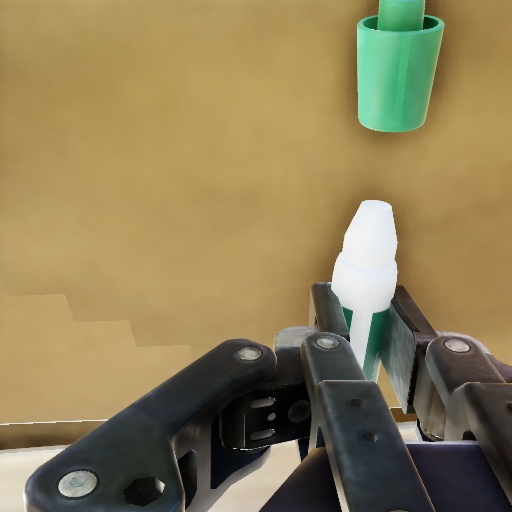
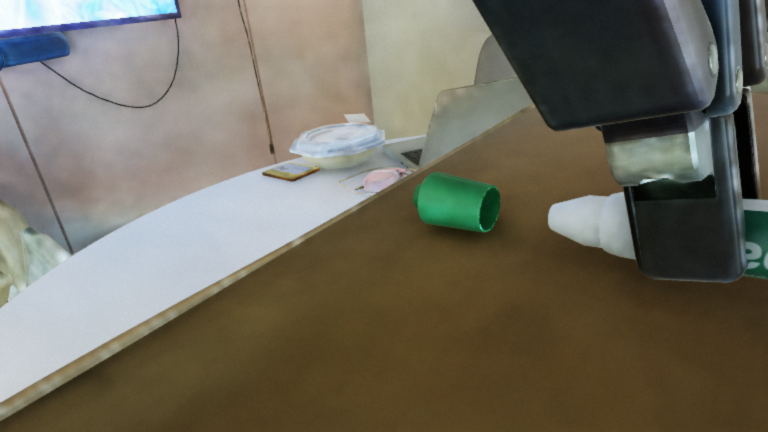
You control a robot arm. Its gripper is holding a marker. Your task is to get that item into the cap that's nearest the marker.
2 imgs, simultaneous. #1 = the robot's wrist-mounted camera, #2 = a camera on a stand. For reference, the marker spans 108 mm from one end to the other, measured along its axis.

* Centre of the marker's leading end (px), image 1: [376, 205]
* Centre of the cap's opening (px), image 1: [391, 120]
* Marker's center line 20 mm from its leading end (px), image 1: [365, 270]
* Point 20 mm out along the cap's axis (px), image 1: [384, 191]
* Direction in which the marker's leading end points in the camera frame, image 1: [0.06, -0.89, -0.45]
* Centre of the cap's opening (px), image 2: [489, 209]
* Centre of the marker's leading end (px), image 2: [554, 216]
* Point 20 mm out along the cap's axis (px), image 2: [548, 220]
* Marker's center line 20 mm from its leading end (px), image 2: [624, 224]
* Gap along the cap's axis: 22.6 mm
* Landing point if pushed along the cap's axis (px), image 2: [486, 203]
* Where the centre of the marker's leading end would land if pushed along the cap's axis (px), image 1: [383, 124]
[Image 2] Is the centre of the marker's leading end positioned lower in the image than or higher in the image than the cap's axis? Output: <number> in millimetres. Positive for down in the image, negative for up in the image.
-1.5
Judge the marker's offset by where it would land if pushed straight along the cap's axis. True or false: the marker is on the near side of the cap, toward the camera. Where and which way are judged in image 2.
True
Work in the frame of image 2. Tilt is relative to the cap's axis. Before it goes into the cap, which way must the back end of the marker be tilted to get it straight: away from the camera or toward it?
The back end must be tilted 9° away from the camera.
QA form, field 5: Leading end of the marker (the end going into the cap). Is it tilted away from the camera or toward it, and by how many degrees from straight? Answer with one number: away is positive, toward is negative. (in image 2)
9°
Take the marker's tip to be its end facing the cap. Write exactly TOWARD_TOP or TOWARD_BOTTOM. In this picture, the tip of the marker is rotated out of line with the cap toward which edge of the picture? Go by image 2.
TOWARD_BOTTOM
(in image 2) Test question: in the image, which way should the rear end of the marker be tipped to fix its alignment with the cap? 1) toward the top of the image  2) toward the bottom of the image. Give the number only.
2
